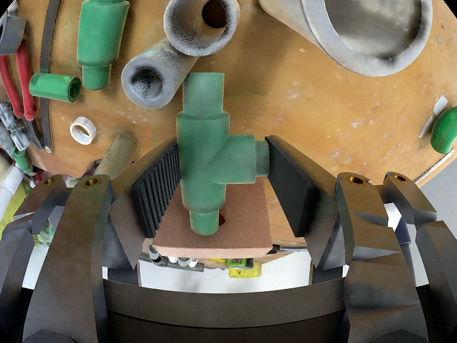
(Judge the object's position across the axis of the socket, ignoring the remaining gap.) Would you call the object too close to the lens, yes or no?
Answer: Yes

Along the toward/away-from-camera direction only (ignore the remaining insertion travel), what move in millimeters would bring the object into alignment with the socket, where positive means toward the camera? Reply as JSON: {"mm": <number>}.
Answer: {"mm": -15.0}

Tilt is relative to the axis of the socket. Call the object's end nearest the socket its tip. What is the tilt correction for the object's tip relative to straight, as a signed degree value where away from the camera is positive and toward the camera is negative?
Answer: +22°

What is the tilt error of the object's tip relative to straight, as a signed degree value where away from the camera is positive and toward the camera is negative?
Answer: -22°

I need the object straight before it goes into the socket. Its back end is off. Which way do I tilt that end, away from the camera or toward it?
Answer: Toward the camera.

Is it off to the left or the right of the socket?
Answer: left

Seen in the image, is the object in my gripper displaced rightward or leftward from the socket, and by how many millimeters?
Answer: Leftward, 4.2 mm

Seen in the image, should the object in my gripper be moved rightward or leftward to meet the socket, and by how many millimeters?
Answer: Rightward, 4.2 mm
